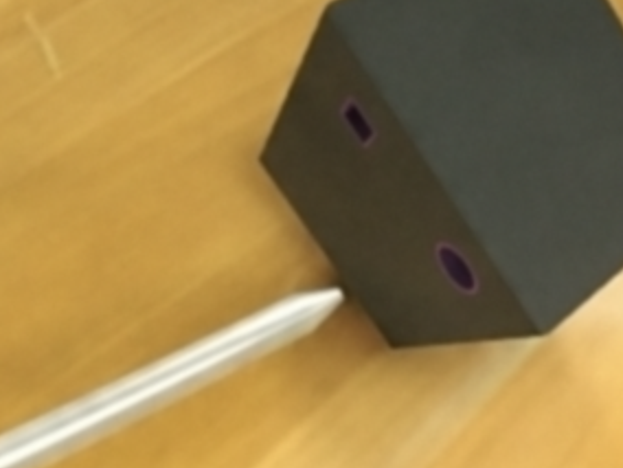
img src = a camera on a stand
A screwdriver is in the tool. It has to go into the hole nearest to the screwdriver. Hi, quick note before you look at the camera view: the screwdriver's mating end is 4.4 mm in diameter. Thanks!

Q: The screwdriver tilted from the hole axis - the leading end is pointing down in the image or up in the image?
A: down
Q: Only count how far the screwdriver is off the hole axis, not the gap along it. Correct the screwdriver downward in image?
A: Yes
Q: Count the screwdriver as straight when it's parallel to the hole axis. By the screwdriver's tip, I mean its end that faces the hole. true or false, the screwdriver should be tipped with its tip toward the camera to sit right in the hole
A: true
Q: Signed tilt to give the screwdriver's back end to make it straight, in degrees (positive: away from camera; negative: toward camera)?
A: +2°
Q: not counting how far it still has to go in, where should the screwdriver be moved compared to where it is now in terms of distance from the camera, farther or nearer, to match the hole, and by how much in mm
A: farther, 3 mm
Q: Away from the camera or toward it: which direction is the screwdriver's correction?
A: Away from the camera.
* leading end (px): x=339, y=294
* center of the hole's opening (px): x=456, y=268
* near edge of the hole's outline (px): x=465, y=263
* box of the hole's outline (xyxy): [439, 247, 474, 290]
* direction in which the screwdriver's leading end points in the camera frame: [0.80, -0.43, 0.41]
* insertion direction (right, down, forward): [0.73, -0.57, 0.37]
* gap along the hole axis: 14 mm
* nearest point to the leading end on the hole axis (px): x=365, y=337
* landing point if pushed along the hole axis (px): x=435, y=225
